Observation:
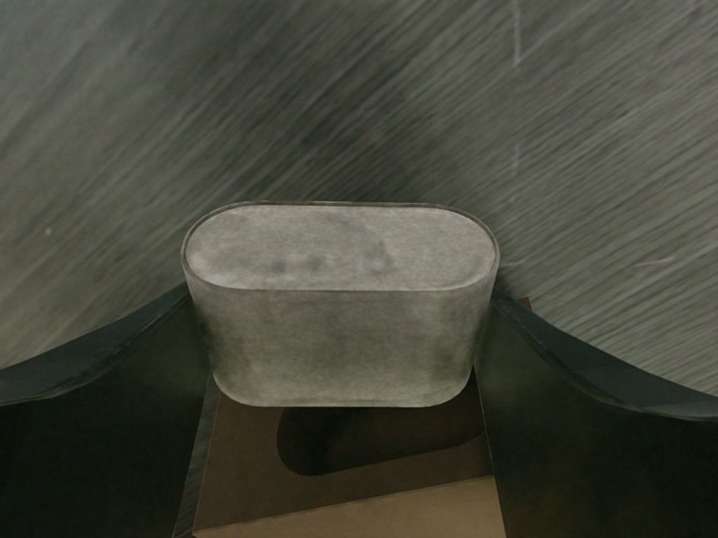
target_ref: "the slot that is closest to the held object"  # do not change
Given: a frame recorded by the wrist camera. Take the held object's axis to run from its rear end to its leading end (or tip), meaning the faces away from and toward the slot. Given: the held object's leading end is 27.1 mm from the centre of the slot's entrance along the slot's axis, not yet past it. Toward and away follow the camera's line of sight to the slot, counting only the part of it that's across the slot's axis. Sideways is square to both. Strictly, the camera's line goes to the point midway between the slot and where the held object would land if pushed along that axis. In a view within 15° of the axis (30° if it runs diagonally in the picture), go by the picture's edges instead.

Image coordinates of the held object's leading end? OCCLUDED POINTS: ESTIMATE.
(342, 359)
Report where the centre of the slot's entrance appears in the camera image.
(381, 408)
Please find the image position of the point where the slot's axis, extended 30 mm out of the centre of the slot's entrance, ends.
(339, 356)
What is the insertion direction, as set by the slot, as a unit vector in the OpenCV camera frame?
[0.41, 0.64, 0.65]
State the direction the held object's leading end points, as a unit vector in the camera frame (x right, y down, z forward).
[-0.01, 0.74, 0.68]
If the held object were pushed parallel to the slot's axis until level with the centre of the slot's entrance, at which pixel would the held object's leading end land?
(379, 405)
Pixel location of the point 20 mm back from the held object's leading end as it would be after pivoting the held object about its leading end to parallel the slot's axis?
(308, 318)
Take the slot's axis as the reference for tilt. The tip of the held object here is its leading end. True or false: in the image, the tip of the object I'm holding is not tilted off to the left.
False
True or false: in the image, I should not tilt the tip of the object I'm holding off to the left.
True
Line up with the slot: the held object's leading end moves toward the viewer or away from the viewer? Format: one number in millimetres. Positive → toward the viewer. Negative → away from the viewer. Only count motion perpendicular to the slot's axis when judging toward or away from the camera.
+1.2
